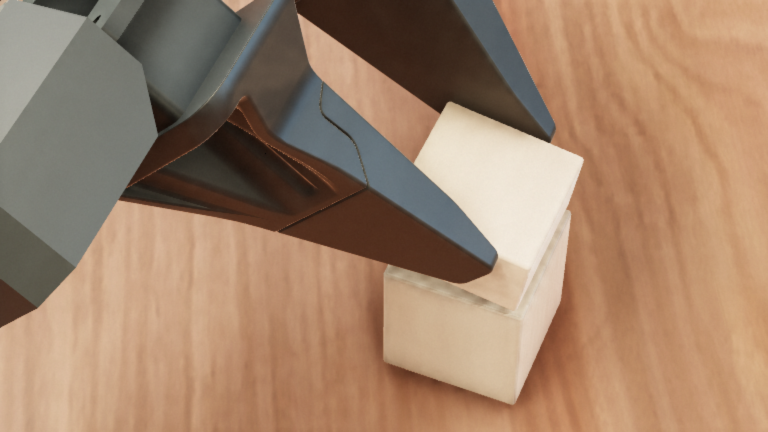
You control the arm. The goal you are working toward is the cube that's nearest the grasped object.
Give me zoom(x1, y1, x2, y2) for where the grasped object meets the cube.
zoom(270, 30, 620, 380)
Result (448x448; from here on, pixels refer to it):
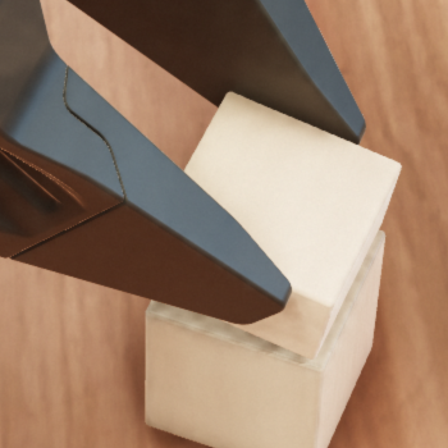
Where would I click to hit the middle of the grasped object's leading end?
(262, 253)
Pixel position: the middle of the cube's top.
(265, 269)
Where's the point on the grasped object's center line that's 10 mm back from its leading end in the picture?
(273, 215)
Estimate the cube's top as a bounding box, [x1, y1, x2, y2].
[140, 175, 387, 370]
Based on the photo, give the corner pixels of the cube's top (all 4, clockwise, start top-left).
(211, 175), (387, 229), (324, 370), (140, 310)
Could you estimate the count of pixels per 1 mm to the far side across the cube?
5.2
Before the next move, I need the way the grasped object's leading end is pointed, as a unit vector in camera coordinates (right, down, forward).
[-0.12, 0.57, 0.81]
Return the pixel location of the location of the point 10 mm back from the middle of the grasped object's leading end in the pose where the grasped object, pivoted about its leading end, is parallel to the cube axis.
(264, 211)
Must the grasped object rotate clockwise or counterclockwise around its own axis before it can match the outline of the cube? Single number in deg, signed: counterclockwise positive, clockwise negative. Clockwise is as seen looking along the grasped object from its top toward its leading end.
+1
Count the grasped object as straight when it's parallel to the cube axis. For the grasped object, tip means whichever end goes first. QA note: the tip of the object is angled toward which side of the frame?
Left
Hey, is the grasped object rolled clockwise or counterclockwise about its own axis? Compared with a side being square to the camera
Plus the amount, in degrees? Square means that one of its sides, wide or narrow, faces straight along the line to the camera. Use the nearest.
9° clockwise
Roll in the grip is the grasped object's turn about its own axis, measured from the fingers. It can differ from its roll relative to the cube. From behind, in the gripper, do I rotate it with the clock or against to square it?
against
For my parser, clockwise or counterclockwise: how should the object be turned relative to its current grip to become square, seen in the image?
counterclockwise
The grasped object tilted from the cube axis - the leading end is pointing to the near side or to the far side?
far side
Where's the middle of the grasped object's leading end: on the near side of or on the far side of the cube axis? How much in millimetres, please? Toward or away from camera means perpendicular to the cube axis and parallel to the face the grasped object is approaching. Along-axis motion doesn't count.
0.1 mm to the near side
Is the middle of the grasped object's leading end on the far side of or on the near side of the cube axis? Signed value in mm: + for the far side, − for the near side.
-0.1
